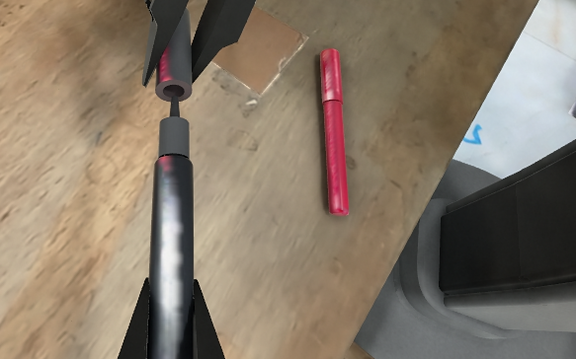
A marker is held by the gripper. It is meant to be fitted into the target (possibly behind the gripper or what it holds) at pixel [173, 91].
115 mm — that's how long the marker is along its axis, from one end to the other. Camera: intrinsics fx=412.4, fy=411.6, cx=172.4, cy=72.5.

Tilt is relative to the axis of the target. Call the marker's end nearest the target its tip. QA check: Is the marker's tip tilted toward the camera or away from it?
The tip is tilted 4.6° toward the camera.

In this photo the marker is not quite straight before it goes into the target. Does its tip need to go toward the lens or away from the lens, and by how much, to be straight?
Away from the lens, 4.6°
